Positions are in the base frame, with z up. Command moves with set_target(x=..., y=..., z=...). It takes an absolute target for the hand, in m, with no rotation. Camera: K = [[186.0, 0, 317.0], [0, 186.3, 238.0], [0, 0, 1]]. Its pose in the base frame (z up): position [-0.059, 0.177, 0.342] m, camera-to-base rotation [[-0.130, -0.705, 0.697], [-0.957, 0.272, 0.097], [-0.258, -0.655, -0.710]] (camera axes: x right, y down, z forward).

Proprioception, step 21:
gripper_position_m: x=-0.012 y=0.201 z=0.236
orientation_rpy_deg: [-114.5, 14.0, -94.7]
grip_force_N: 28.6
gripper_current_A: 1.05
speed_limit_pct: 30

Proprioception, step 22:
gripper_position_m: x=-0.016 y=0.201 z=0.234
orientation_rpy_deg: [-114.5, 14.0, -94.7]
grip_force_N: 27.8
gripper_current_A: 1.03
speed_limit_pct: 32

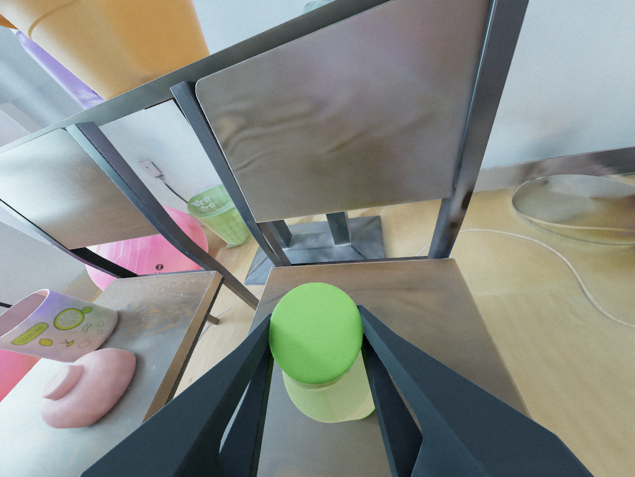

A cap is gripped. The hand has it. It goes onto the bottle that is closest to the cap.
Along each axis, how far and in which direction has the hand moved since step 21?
x=-0.004 y=0.000 z=-0.002

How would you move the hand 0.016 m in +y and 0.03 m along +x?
set_target(x=0.014, y=0.217, z=0.234)

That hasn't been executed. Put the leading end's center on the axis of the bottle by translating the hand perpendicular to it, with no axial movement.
set_target(x=-0.019, y=0.206, z=0.234)
